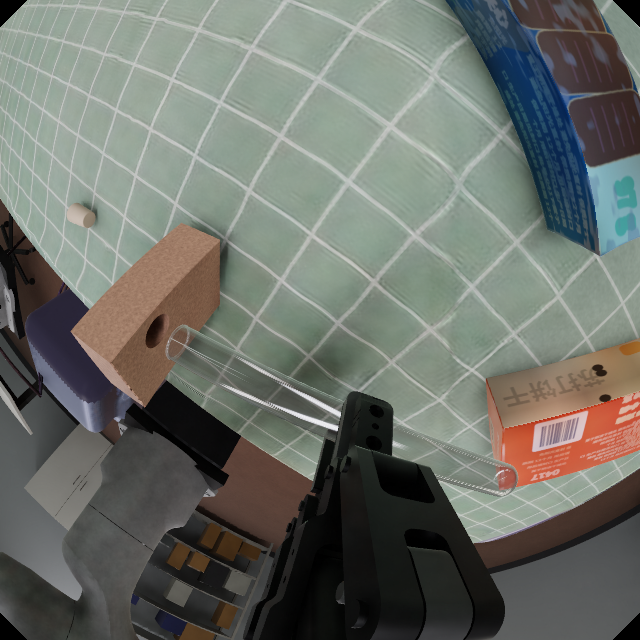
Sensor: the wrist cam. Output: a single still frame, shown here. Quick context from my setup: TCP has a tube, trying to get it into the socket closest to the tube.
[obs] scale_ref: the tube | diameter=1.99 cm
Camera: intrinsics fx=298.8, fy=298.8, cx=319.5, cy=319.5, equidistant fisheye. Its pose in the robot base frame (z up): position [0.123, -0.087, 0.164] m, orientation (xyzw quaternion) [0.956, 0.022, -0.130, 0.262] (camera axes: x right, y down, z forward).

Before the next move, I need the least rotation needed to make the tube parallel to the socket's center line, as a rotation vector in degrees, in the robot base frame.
[1, 1, -4]
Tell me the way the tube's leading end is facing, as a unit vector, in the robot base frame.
[-0.94, 0.33, -0.03]
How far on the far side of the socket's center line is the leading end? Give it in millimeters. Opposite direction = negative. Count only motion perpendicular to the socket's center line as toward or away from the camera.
-1.5
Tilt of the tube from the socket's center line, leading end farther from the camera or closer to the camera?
farther
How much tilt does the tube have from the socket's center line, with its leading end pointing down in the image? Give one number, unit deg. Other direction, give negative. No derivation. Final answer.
+1.0
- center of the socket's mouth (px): (157, 331)
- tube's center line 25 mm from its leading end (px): (217, 363)
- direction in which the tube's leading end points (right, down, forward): [-0.91, -0.40, 0.08]
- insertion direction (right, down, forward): [-0.90, -0.44, 0.02]
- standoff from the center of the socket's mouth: 13.8 mm
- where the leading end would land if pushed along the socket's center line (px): (157, 329)
